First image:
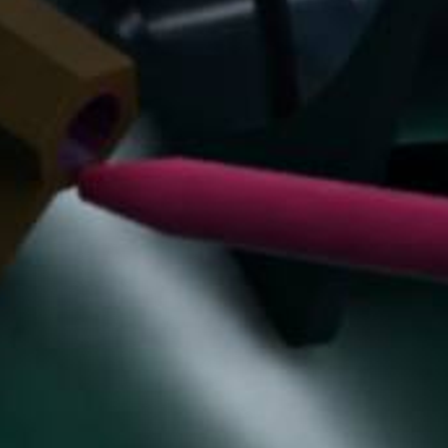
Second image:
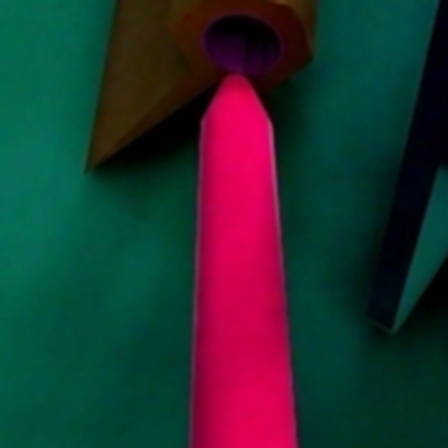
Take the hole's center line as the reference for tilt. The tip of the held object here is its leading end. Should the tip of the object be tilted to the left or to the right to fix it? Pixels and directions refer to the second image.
The tip should be tilted to the right.
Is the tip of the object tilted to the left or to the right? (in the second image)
The tip is tilted to the left.
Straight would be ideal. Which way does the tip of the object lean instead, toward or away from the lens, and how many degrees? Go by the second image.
Away from the lens, 24°
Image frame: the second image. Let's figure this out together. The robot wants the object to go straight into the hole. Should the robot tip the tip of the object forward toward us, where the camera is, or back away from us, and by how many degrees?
Forward toward us, 24 degrees.
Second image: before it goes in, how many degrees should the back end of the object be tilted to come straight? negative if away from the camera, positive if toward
-24°
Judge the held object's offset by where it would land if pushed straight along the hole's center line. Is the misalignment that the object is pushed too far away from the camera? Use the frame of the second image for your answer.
Yes
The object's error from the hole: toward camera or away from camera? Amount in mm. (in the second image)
Away from camera, 6 mm.
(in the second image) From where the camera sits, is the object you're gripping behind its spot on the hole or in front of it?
Behind
